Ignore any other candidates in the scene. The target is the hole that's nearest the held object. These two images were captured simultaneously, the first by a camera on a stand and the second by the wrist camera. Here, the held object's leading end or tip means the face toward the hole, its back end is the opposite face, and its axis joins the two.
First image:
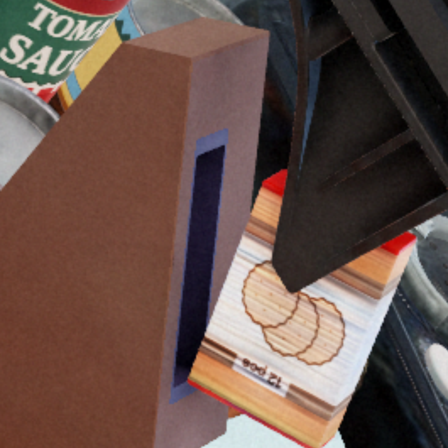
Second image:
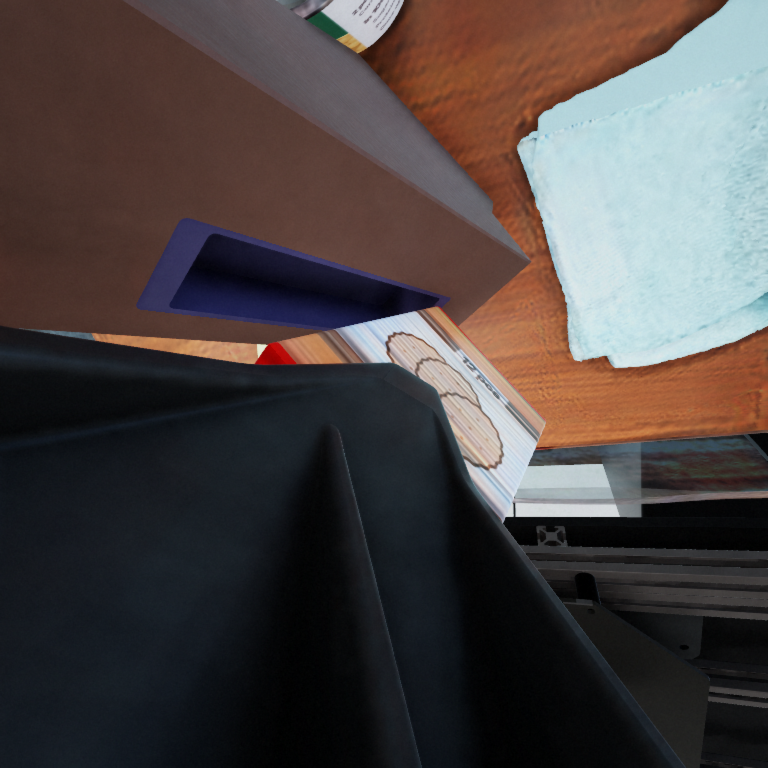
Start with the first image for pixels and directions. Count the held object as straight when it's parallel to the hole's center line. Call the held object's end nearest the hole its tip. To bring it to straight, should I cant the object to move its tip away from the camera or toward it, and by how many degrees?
Tip away from the camera, 9°
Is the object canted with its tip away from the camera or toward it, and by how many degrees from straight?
Tip toward the camera, 9°
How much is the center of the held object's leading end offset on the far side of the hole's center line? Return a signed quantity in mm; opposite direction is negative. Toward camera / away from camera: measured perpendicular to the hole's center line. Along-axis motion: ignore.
0
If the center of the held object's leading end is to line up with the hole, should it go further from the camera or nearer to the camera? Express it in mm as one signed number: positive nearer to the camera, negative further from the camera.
0
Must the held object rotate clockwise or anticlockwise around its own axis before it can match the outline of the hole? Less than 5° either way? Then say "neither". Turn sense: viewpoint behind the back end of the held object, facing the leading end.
neither
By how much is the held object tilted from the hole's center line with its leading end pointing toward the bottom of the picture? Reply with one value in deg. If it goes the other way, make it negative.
-13
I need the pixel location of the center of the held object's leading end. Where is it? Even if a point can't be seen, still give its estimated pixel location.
(234, 276)
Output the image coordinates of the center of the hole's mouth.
(198, 267)
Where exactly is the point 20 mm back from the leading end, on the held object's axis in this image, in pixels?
(288, 305)
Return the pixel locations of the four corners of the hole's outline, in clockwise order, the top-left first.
(196, 155), (225, 144), (201, 373), (172, 388)
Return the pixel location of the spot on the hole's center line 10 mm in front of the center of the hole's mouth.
(226, 274)
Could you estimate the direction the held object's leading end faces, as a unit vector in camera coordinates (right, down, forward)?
[-0.83, -0.45, 0.33]
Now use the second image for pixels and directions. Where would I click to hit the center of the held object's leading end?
(360, 340)
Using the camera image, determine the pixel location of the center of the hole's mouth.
(337, 302)
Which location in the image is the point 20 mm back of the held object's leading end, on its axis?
(415, 402)
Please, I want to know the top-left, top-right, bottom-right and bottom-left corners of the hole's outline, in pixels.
(210, 231), (440, 298), (400, 336), (167, 307)
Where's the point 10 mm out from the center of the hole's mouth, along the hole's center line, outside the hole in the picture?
(355, 332)
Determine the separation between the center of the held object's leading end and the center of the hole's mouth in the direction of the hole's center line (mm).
13
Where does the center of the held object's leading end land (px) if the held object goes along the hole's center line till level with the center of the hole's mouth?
(338, 301)
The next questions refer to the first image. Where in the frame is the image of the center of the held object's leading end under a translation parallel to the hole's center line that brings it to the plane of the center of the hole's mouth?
(199, 267)
